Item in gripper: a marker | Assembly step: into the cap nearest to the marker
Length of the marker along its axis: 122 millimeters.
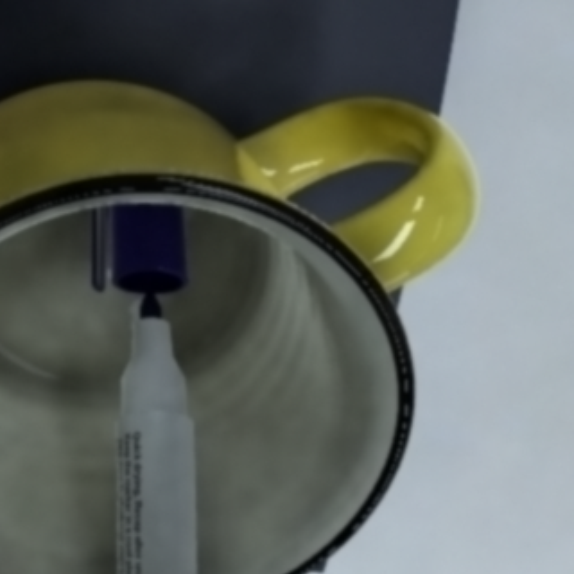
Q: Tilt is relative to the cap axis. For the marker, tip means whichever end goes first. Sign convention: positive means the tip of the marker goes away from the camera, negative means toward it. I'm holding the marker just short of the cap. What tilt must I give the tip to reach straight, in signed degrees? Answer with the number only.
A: -5
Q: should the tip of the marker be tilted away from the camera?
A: no
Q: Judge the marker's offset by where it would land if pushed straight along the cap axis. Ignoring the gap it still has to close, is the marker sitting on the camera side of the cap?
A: Yes
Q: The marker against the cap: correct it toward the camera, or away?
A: away
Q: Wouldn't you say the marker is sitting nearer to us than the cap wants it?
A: Yes
